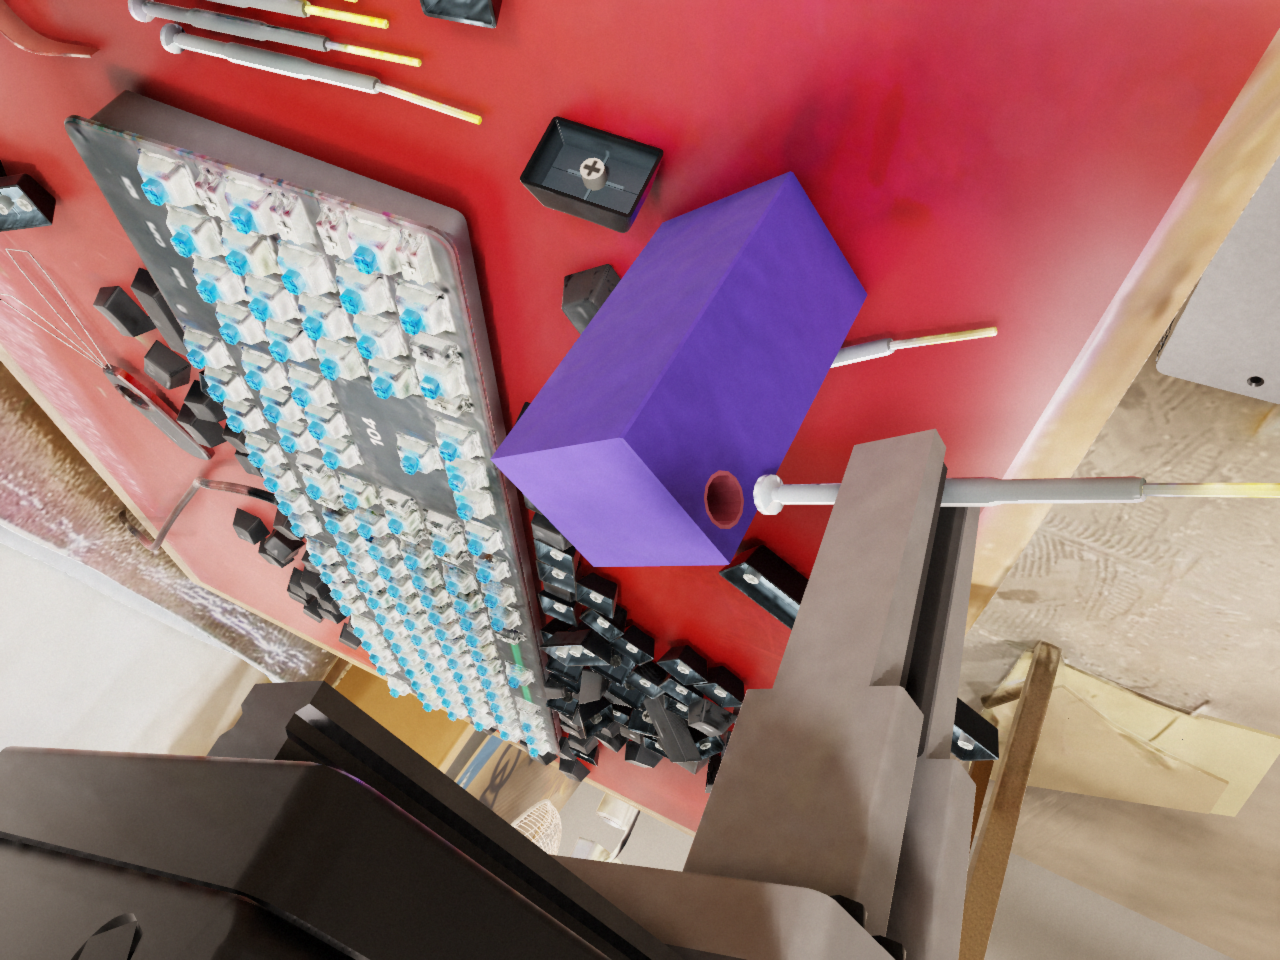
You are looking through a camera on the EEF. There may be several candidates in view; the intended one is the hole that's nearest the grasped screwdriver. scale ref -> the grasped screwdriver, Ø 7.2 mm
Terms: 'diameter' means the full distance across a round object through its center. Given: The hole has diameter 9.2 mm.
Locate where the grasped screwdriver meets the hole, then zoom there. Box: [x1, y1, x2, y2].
[690, 400, 880, 590]
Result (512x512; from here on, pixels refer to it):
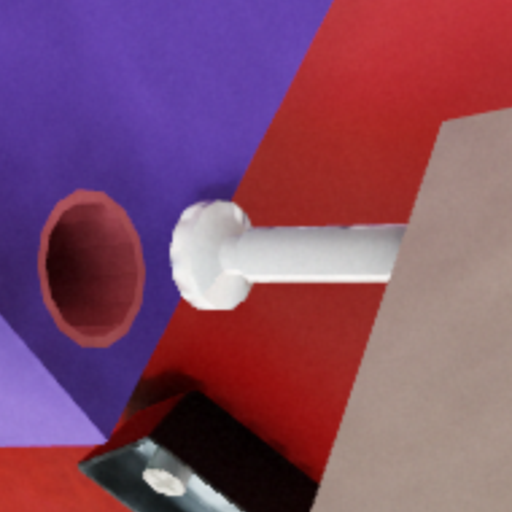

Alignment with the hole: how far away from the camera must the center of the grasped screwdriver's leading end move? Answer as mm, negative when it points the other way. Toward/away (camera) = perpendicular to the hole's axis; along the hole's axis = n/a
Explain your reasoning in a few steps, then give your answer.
Leading end at (200, 255), hole at (92, 268)
Gap along the axis ≈ 6.5 mm
Pushed straight in, it lands at (125, 261)
Its miss has a component of 33.8 px away from the camera
Scale that way ≈ 9.83 px/mm
Offset = 33.8 / 9.83 = 3.4 mm
Final answer: -3.4

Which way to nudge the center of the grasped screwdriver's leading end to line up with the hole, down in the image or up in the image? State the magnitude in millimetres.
0.3 mm down

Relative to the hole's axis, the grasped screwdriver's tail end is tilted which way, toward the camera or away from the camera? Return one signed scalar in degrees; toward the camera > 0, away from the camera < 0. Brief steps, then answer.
If it were straight, the grasped screwdriver would be seen about 51° from end-on
It's seen about 51° from end-on
Its tail end leans 51 - 51 = 0°
Final answer: 0
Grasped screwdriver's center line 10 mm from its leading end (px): (324, 254)
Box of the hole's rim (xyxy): [46, 201, 136, 336]
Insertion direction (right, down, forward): [-0.68, 0.08, 0.73]
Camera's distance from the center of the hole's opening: 16.8 cm
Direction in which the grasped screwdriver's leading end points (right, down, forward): [-0.69, 0.02, 0.72]
